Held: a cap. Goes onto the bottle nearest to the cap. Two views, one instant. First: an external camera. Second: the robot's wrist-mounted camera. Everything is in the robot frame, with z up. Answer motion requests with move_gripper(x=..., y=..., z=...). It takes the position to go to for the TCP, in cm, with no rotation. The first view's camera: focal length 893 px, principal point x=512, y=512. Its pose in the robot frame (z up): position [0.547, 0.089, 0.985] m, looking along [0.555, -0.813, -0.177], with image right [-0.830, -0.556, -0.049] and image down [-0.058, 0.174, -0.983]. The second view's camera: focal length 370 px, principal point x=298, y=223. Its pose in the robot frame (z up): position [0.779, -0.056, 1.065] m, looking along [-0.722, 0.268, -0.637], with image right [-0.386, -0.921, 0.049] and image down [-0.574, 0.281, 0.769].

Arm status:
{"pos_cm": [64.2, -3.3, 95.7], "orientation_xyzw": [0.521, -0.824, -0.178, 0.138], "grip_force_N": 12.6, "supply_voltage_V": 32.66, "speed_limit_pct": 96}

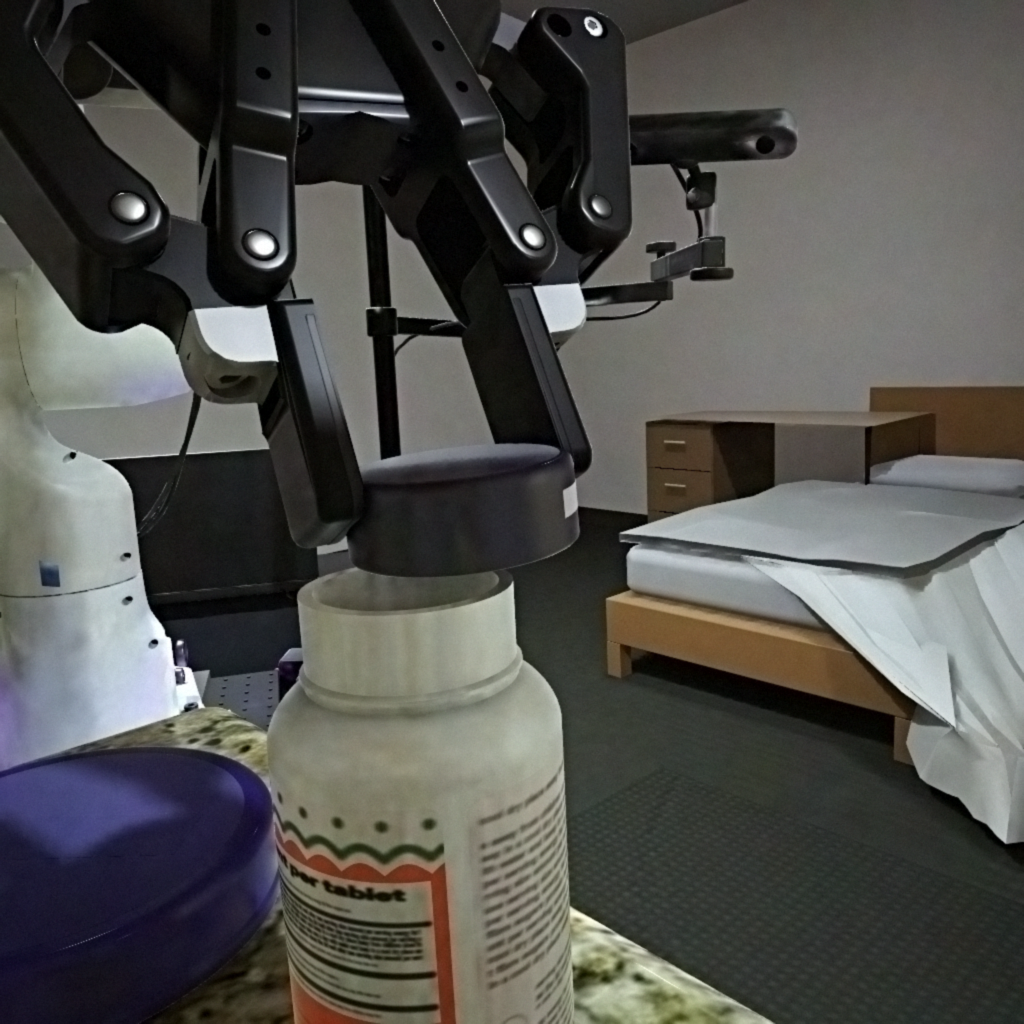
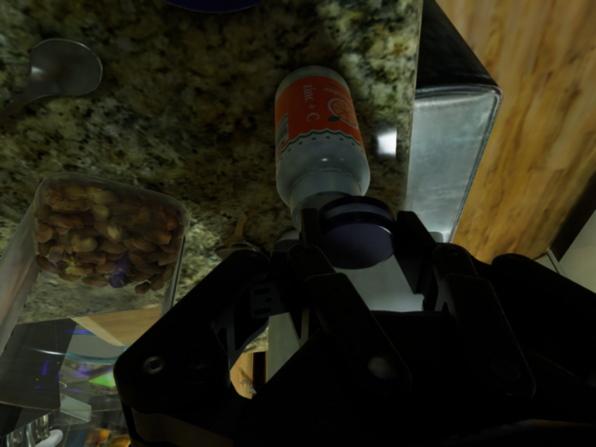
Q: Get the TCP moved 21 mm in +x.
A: move_gripper(x=66.3, y=-3.3, z=95.7)
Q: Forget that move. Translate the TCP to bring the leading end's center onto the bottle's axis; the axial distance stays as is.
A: move_gripper(x=64.7, y=-2.2, z=95.7)
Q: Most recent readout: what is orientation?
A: [0.521, -0.824, -0.178, 0.138]
